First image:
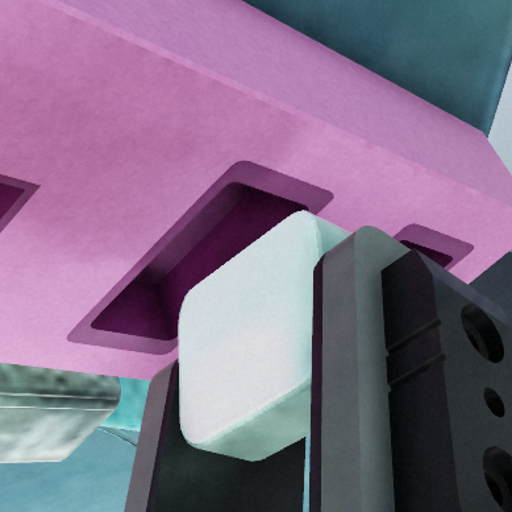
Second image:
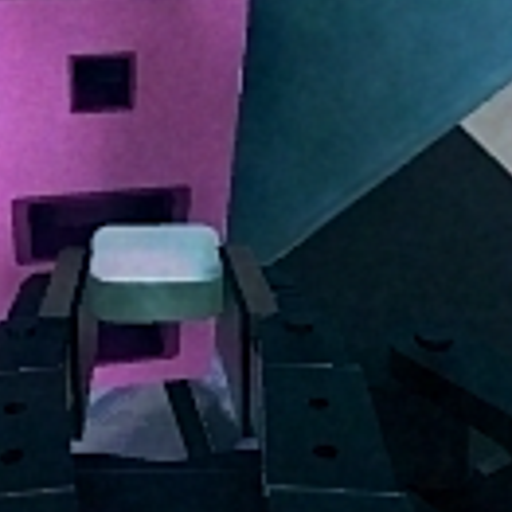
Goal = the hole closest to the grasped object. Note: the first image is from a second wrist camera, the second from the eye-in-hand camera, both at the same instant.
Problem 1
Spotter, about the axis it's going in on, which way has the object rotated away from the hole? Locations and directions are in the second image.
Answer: Counterclockwise
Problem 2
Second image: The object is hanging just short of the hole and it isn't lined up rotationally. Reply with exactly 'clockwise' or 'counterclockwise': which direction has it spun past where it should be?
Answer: counterclockwise
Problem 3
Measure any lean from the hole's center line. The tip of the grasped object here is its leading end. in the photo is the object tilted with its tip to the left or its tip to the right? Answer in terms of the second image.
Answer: right
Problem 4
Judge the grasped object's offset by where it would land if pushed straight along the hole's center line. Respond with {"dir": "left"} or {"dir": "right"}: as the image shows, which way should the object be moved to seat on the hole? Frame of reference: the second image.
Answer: {"dir": "left"}
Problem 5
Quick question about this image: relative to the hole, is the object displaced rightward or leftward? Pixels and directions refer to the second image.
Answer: It's displaced rightward.
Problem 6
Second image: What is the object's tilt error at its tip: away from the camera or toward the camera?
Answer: The tip is off by 13° away from the camera.
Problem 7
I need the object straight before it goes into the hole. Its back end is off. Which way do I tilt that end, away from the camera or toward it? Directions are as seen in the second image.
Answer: Away from the camera.
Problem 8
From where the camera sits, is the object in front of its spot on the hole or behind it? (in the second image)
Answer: behind
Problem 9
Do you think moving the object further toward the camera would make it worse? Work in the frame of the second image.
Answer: No
